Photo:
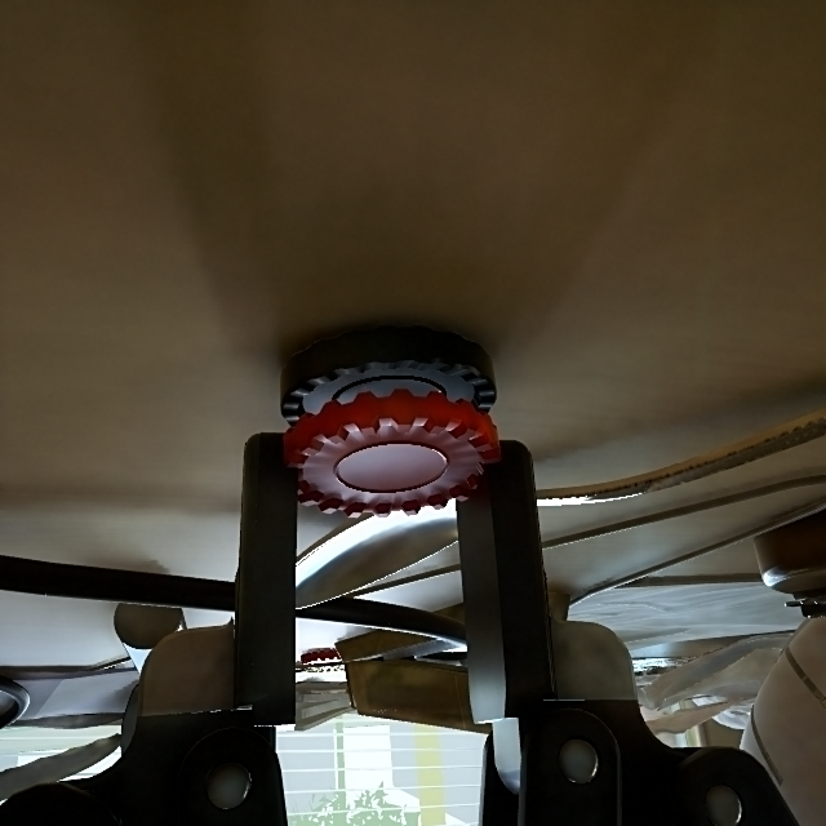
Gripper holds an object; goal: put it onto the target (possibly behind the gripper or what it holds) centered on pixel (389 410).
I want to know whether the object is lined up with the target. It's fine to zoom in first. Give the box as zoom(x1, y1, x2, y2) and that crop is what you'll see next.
zoom(220, 190, 580, 550)
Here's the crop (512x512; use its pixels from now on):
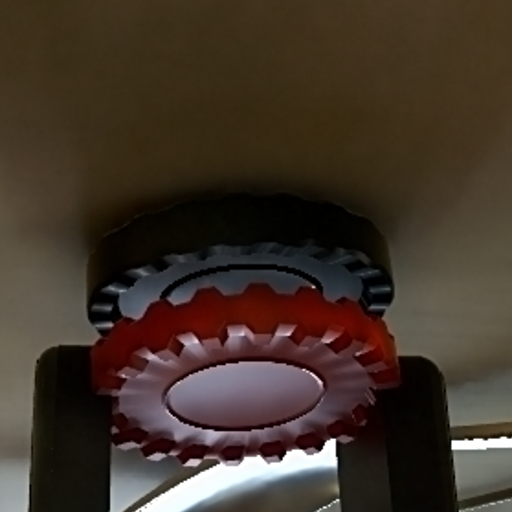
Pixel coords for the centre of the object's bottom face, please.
[241, 361]
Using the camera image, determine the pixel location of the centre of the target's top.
[242, 313]
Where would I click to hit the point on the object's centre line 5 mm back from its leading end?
[245, 405]
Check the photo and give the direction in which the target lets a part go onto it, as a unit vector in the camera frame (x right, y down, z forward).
[-0.08, -0.92, 0.39]
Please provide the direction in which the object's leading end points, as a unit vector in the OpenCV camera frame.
[-0.09, -0.87, 0.49]
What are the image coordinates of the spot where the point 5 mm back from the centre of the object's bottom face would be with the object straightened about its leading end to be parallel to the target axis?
[245, 407]
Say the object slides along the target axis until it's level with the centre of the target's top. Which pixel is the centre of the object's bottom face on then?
[238, 320]
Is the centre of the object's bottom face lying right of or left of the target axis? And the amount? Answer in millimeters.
Left, 0.4 mm
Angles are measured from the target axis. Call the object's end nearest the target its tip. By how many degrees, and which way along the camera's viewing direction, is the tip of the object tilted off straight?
7° away from the camera
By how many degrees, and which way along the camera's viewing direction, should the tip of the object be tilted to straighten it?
7° toward the camera
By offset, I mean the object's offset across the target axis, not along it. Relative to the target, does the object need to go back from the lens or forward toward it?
Forward toward the lens, 1.7 mm.
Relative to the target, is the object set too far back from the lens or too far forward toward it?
Too far back from the lens, 1.7 mm.
